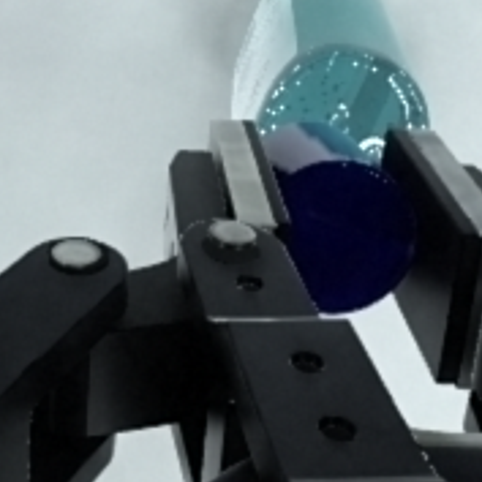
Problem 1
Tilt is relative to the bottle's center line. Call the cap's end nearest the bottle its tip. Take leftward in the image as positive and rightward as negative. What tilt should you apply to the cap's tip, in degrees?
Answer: -8°

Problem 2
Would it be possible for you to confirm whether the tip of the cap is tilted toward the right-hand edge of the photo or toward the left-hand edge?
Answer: It is tilted toward the left-hand edge.

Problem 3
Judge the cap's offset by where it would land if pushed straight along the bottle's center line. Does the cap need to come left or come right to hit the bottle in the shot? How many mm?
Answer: Right, 3.7 mm

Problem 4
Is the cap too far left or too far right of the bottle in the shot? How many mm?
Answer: Left, 3.7 mm

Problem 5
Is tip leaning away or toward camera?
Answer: away

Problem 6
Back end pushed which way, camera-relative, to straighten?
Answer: Away from the camera.

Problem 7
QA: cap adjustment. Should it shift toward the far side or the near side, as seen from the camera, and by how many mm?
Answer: Far side, 6.9 mm
